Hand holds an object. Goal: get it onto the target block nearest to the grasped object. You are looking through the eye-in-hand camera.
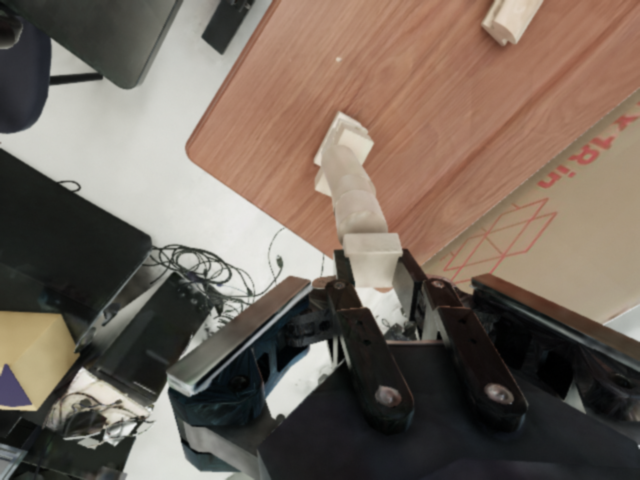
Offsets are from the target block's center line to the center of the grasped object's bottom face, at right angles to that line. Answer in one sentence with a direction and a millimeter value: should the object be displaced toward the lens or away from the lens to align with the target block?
It should be displaced 9.4 mm toward the lens.
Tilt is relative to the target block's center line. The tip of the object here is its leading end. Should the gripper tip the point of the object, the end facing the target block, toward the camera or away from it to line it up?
Away from it
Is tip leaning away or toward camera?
toward
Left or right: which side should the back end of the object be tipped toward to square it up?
Right
